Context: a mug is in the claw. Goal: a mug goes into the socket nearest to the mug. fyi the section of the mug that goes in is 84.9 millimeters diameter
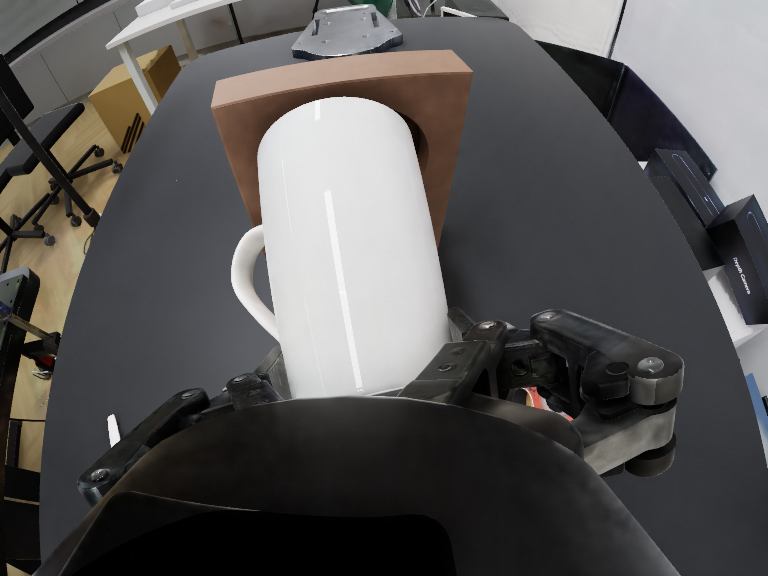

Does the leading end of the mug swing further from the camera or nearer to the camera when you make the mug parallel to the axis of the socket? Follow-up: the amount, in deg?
10° further
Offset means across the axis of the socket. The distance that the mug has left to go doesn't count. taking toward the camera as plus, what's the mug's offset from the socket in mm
+22.2 mm
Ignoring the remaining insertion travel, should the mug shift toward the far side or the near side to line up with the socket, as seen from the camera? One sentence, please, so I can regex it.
It should shift toward the far side.
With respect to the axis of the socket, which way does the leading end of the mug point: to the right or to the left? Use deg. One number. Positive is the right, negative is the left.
5
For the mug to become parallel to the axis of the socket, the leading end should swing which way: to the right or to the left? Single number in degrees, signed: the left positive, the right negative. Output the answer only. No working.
5
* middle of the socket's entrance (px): (361, 167)
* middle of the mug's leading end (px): (335, 154)
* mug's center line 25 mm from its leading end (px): (341, 190)
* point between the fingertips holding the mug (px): (369, 344)
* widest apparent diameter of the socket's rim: 142 px
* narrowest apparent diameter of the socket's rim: 105 px
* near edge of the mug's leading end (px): (314, 99)
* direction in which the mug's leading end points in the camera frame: [-0.18, -0.92, 0.34]
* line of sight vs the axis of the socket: 41°
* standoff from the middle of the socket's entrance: 8.4 mm
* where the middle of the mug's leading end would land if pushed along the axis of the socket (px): (333, 146)
